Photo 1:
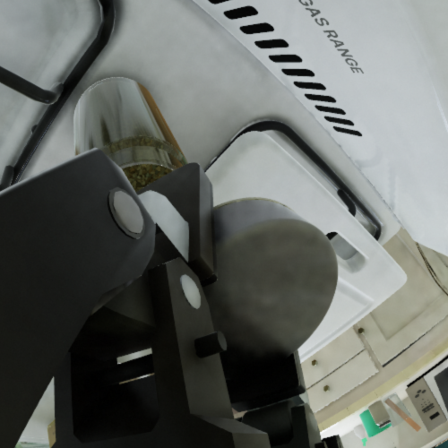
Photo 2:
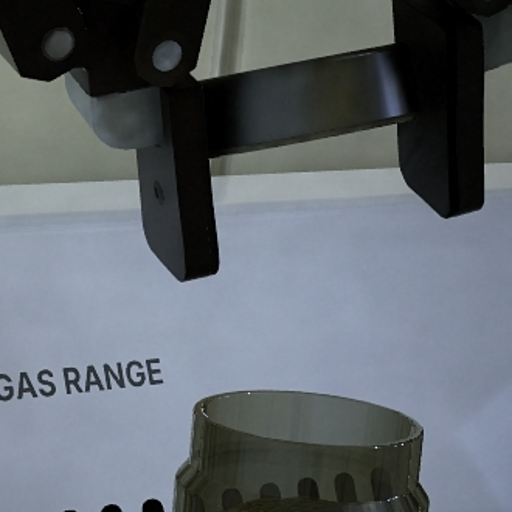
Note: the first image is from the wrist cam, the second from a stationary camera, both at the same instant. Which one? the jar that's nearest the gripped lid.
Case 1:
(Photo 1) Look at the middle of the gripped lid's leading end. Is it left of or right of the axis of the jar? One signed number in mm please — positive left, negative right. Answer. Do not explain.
-19

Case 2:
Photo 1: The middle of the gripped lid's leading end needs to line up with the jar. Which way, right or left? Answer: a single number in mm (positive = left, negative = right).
19

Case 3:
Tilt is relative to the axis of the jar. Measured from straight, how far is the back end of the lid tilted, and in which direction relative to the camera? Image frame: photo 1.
14.9°, toward the camera

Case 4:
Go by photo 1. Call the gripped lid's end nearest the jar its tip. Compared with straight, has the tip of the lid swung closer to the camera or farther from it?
farther

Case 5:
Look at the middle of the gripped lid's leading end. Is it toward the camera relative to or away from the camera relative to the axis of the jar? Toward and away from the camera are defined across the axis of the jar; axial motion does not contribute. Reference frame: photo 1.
Toward

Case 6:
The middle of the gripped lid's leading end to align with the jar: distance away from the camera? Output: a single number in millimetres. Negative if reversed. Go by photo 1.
4

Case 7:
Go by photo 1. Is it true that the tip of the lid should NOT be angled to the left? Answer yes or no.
yes

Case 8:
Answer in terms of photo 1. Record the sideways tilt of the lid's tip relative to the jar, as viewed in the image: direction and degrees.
Left, 7.9°
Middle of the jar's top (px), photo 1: (141, 209)
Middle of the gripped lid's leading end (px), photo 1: (237, 281)
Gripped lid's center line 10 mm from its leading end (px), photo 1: (256, 302)
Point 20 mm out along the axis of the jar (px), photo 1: (152, 249)
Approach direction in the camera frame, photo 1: [-0.33, -0.70, 0.64]
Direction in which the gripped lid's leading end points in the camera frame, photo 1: [-0.40, -0.46, 0.79]
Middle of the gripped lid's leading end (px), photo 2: (295, 140)
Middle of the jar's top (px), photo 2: (308, 417)
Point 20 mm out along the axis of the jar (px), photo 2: (319, 305)
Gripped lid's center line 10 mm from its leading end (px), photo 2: (286, 84)
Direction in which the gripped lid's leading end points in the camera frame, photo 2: [0.19, 0.98, 0.09]
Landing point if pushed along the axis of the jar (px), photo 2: (271, 390)
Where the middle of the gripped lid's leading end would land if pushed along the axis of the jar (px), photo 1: (188, 180)

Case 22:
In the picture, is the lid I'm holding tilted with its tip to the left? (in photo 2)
No

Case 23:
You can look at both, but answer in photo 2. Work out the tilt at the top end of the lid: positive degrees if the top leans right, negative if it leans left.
-15.7°
